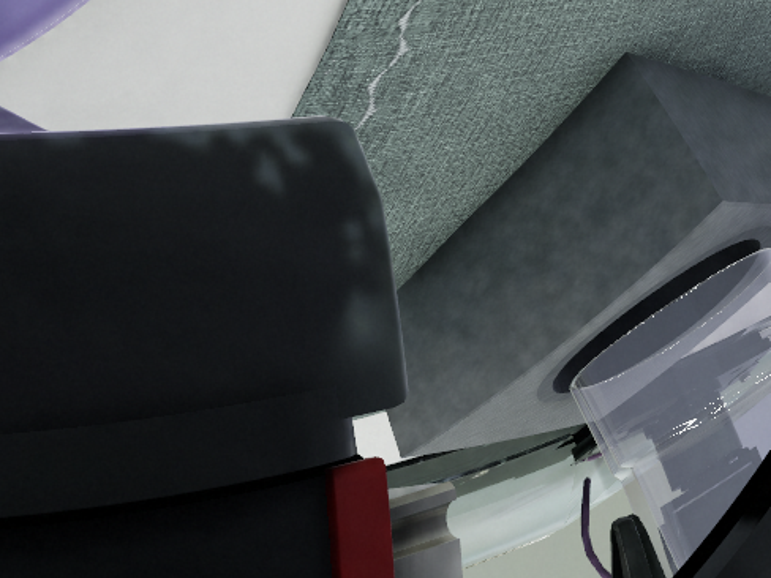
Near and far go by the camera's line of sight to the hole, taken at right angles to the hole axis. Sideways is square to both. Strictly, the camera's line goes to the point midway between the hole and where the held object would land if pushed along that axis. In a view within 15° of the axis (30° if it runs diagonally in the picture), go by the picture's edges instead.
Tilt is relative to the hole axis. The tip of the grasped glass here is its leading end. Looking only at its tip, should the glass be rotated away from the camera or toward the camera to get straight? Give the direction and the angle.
Away from the camera, 3°
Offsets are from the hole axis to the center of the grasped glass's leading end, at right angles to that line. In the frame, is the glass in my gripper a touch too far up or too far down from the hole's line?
up
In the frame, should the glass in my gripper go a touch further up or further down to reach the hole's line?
down
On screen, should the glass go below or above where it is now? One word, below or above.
below
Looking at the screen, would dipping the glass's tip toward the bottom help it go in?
Yes
